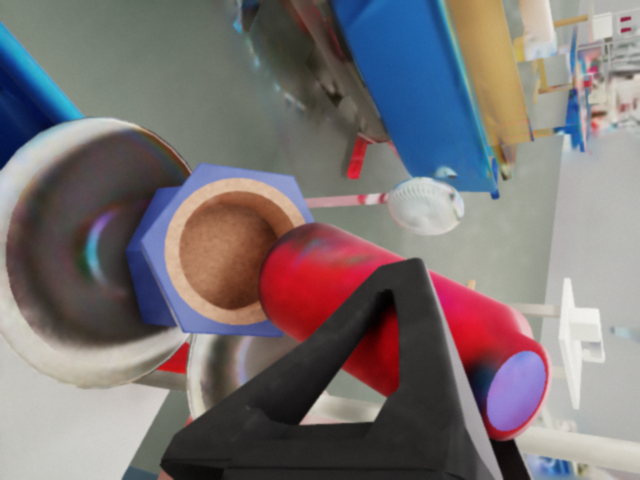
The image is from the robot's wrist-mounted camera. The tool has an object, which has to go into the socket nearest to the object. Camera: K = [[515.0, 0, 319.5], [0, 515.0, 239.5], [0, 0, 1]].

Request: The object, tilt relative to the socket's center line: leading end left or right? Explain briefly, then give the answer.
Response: Leading end at (307,277)
50 mm back along its center line: (377,315)
If it were straight, that would be at (351,271)
The difference has a component of 29.1 px right
At about 2.77 px/mm, that's 29.1 / 2.77 = 10.5 mm
Its back end leans asin(10.5 / 50) = 12° that way, so its leading end points left
Answer: left

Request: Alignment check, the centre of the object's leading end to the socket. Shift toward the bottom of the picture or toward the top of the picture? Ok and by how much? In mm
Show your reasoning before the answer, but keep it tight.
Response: Leading end at (307,277), socket at (241,250)
Gap along the axis ≈ 11.0 mm
Pushed straight in, it lands at (300,278)
Its miss has a component of 27.0 px toward the bottom of the picture
Scale that way ≈ 2.3 px/mm
Offset = 27.0 / 2.3 = 11.7 mm
Answer: 11.7 mm up

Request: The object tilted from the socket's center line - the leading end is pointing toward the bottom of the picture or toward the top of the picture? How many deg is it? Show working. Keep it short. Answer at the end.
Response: Leading end at (307,277)
50 mm back along its center line: (377,315)
If it were straight, that would be at (351,271)
The difference has a component of 43.3 px toward the bottom of the picture
At about 3.02 px/mm, that's 43.3 / 3.02 = 14.3 mm
Its back end leans asin(14.3 / 50) = 17° that way, so its leading end points toward the top of the picture
Answer: 17° up

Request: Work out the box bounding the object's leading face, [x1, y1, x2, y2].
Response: [256, 223, 354, 330]

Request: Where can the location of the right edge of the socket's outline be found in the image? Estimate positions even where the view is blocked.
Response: (299,252)

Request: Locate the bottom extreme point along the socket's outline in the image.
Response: (240,311)

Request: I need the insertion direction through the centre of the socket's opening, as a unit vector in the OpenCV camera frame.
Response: [-0.31, 0.11, 0.94]

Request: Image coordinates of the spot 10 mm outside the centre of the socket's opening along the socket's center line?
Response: (245,248)

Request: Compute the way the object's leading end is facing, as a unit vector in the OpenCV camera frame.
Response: [-0.49, -0.19, 0.85]

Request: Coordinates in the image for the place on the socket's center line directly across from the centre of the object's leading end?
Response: (245,248)

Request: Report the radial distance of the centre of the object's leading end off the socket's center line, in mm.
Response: 28.8

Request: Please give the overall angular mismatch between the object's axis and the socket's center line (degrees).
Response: 21
